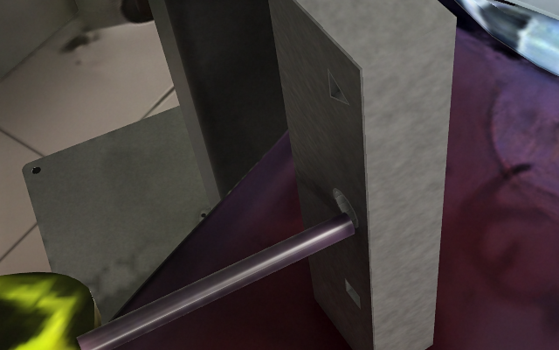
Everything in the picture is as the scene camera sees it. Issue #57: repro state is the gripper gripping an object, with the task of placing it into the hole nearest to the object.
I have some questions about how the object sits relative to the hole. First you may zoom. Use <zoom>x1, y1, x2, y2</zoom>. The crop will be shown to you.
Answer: <zoom>280, 170, 400, 290</zoom>
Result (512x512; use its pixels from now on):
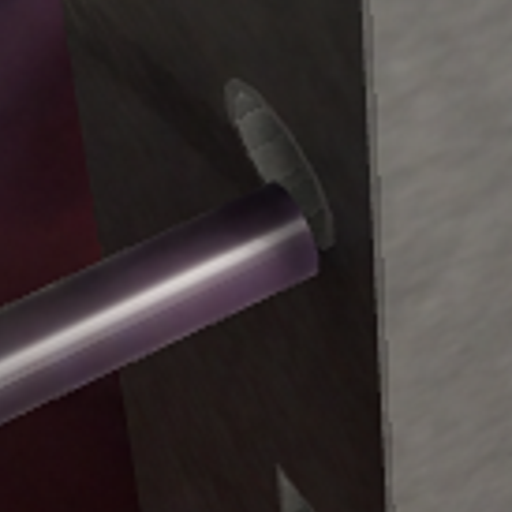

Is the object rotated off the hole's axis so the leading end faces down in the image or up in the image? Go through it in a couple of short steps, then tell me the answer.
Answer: Leading end at [293, 227]
20 mm back along its center line: [64, 344]
If it were straight, that would be at [70, 358]
The difference has a component of 15.7 px up in the image
At about 13.51 px/mm, that's 15.7 / 13.51 = 1.2 mm
Its rear end leans asin(1.2 / 20) = 3° that way, so its leading end points down in the image
Final answer: down

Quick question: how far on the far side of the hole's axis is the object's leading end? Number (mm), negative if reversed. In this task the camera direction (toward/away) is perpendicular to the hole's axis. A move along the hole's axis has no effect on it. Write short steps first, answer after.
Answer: Leading end at [293, 227], hole at [279, 164]
Gap along the axis ≈ 1.1 mm
Pushed straight in, it lands at [306, 220]
Its miss has a component of 5.4 px farther from the camera
Scale that way ≈ 3.72 px/mm
Offset = 5.4 / 3.72 = 1.5 mm
Final answer: 1.5

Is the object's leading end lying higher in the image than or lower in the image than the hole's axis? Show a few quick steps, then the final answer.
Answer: Leading end at [293, 227], hole at [279, 164]
Gap along the axis ≈ 1.1 mm
Pushed straight in, it lands at [306, 220]
Its miss has a component of 61.9 px down in the image
Scale that way ≈ 13.29 px/mm
Offset = 61.9 / 13.29 = 4.7 mm
Final answer: lower
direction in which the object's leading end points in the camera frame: [0.87, -0.42, 0.26]
